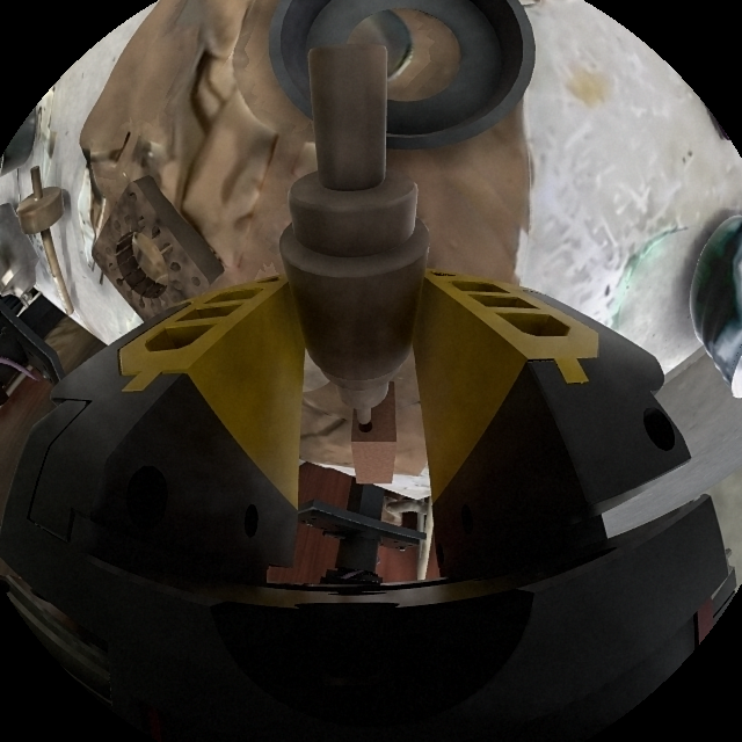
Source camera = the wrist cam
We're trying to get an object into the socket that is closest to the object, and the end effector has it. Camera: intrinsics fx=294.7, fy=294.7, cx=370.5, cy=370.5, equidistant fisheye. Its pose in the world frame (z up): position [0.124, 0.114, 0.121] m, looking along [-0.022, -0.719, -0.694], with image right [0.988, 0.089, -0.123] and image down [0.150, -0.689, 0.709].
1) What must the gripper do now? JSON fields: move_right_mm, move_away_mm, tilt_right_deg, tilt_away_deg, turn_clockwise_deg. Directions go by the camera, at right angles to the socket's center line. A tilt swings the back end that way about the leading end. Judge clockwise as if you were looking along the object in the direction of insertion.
{"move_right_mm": 0.5, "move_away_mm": -1.5, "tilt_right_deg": 0, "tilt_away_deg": 11, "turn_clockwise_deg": 0}
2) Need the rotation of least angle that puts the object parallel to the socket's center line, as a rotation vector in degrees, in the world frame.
[-11, -1, 2]
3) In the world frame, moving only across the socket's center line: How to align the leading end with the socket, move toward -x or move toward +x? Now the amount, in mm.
+x, 0.7 mm
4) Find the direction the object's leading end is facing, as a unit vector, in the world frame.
[0.07, -0.98, -0.19]
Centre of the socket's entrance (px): (365, 426)
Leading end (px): (364, 418)
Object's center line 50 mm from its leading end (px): (361, 362)
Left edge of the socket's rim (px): (358, 426)
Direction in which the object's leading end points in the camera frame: [0.00, 0.55, 0.84]
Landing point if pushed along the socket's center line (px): (364, 423)
